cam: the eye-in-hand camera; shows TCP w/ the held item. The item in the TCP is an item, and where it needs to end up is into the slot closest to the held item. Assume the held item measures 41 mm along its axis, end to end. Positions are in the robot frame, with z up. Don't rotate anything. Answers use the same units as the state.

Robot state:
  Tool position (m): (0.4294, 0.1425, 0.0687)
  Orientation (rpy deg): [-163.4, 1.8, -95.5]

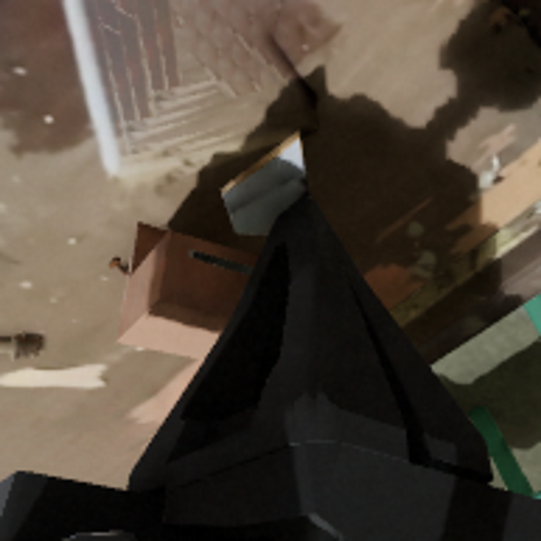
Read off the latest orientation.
[-163.4, 1.8, -95.5]
